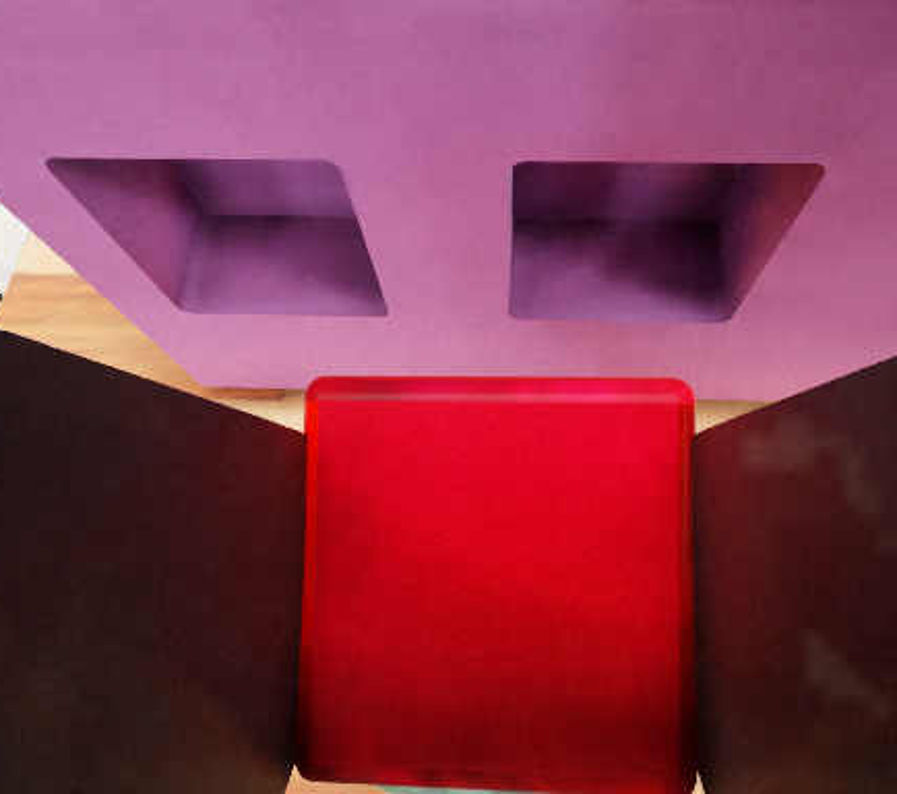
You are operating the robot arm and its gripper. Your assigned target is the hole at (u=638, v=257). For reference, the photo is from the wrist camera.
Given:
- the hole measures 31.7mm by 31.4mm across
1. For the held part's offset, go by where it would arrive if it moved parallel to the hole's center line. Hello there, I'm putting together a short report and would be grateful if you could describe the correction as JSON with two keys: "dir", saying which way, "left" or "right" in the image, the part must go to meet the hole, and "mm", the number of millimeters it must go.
{"dir": "right", "mm": 14.6}
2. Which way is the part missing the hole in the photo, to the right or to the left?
It's missing it to the left.
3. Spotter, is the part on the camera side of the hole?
Yes
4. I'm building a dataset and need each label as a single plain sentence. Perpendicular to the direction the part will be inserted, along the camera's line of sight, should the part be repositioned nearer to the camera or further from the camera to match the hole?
It should be repositioned further from the camera.
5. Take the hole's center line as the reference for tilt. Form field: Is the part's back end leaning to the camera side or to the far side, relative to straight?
The back end leans 19° to the far side.
